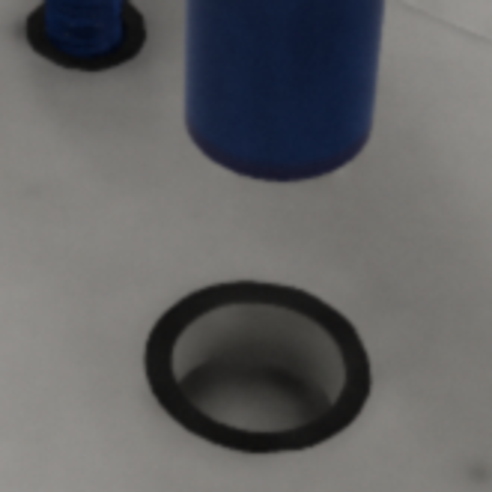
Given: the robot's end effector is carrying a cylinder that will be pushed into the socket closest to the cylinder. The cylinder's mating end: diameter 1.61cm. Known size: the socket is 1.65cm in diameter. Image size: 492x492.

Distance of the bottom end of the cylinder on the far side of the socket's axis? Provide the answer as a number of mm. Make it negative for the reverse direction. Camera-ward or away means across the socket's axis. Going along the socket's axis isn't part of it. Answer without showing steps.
-1
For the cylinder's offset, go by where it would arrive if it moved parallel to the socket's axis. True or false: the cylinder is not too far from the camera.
True
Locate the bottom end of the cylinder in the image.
[278, 118]
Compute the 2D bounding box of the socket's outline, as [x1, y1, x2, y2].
[171, 299, 345, 432]
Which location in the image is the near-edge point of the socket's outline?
[250, 431]
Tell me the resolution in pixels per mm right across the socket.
10.5
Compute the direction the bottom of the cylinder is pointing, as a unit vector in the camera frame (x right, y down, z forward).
[-0.05, 0.60, 0.80]
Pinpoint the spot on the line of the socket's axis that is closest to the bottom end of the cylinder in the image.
[294, 114]
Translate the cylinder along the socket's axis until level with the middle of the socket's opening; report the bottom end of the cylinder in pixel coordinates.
[244, 368]
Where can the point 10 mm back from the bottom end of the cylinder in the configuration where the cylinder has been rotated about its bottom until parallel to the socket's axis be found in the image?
[290, 27]
